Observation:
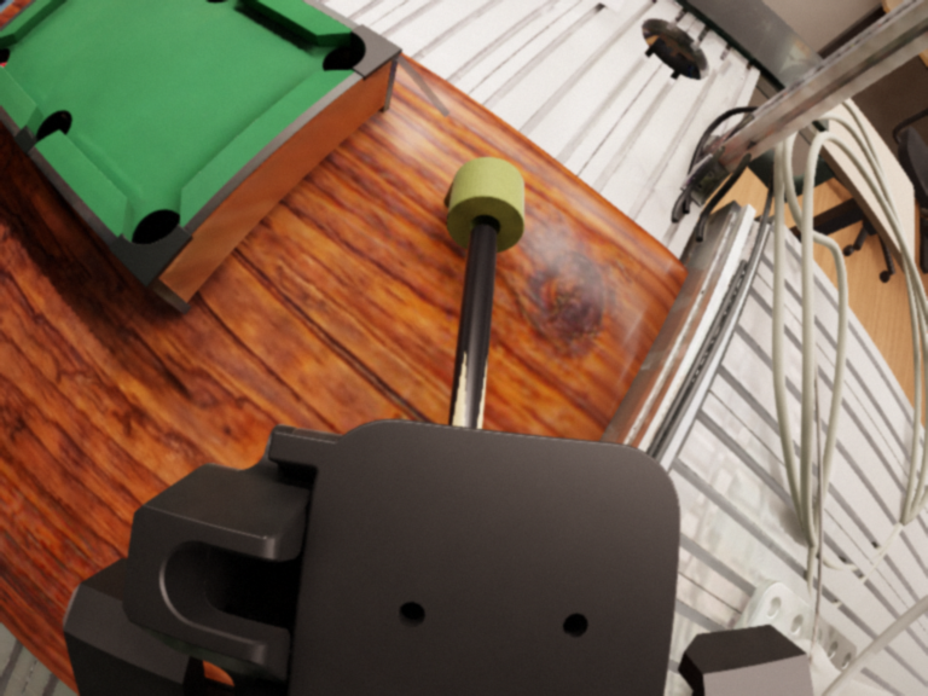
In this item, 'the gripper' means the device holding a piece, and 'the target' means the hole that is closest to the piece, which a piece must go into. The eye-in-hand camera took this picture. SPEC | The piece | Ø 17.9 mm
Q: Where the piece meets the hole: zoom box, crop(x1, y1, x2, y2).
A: crop(410, 160, 550, 300)
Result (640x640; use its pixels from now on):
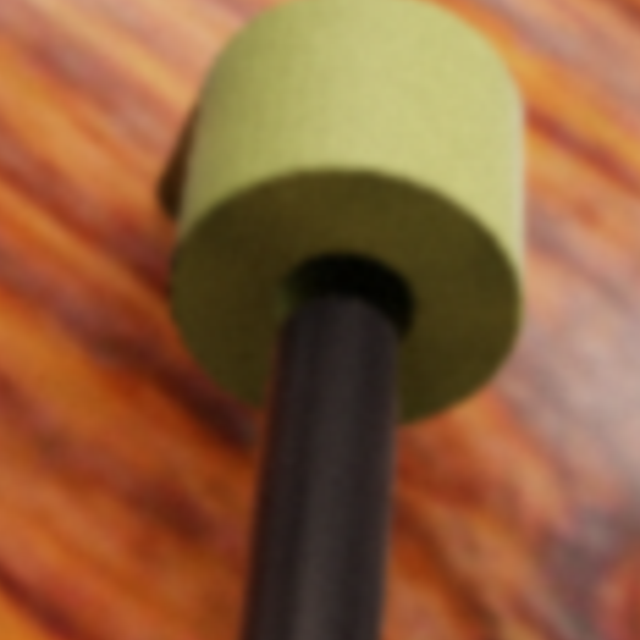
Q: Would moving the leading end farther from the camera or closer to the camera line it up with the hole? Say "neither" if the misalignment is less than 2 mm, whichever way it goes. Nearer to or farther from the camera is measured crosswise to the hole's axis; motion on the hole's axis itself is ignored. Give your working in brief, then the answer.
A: Leading end at (338, 332), hole at (345, 306)
Gap along the axis ≈ 8.9 mm
Pushed straight in, it lands at (341, 290)
Its miss has a component of 15.6 px closer to the camera
Scale that way ≈ 5.4 px/mm
Offset = 15.6 / 5.4 = 2.9 mm
Answer: Farther
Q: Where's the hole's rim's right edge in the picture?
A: (416, 313)
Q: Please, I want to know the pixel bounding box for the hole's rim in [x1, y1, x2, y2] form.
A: [274, 252, 416, 358]
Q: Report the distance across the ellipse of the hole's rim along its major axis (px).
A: 143
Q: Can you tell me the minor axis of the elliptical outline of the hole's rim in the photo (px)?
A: 106
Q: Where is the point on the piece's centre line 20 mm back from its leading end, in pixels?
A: (328, 432)
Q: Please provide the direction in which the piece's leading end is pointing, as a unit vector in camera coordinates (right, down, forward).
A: [0.09, -0.81, 0.58]
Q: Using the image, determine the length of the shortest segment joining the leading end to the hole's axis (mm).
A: 3.0
